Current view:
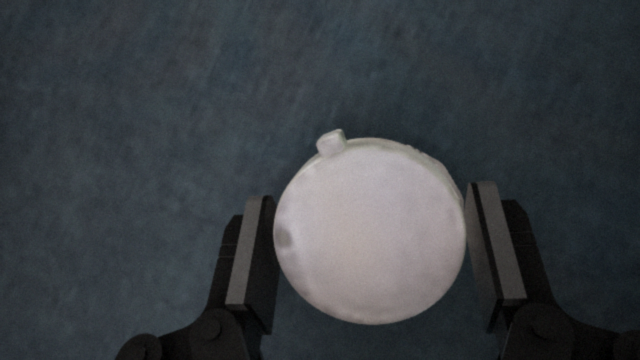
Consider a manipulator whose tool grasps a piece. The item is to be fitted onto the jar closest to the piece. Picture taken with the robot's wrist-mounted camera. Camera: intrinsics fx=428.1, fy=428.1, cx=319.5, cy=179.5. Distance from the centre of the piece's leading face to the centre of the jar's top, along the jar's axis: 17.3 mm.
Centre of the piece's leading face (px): (368, 223)
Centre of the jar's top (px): (386, 217)
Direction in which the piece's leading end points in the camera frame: [0.15, -0.27, 0.95]
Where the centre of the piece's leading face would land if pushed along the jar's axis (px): (370, 215)
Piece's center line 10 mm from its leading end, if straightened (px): (367, 229)
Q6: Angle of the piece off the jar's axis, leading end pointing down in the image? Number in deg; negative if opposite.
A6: -12
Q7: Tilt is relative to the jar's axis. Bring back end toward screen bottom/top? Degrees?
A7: Toward screen top, 12°
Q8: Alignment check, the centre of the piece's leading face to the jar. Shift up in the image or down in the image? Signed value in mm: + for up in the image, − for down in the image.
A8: -0.5
